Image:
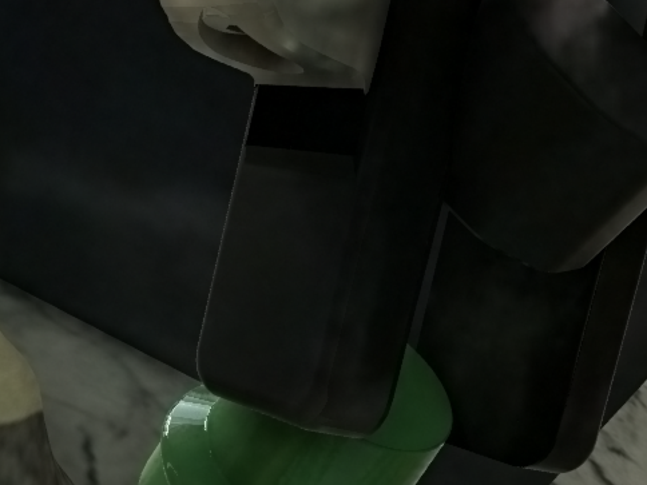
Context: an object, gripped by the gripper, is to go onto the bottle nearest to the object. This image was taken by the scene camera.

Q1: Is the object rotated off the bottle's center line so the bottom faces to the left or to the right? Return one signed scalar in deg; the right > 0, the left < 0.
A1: -8
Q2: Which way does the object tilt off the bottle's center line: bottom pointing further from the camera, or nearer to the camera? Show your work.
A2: Bottom at [491, 175]
10 mm back along its center line: [567, 94]
If it were straight, that would be at [555, 82]
The difference has a component of 2.0 px nearer to the camera
At about 3.71 px/mm, that's 2.0 / 3.71 = 0.5 mm
Its back end leans asin(0.5 / 10) = 3° that way, so its bottom points further from the camera
Answer: Further
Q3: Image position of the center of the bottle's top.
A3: [364, 374]
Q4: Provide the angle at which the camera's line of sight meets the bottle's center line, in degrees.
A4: 59
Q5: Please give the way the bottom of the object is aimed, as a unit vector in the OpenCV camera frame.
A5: [-0.61, 0.54, 0.59]
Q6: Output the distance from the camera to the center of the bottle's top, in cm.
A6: 13.0 cm
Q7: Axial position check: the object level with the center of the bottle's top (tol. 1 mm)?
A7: No
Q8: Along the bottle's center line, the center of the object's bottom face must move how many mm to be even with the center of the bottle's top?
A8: 22.2 mm
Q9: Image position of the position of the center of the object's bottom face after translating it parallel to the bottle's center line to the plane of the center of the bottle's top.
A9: [367, 354]
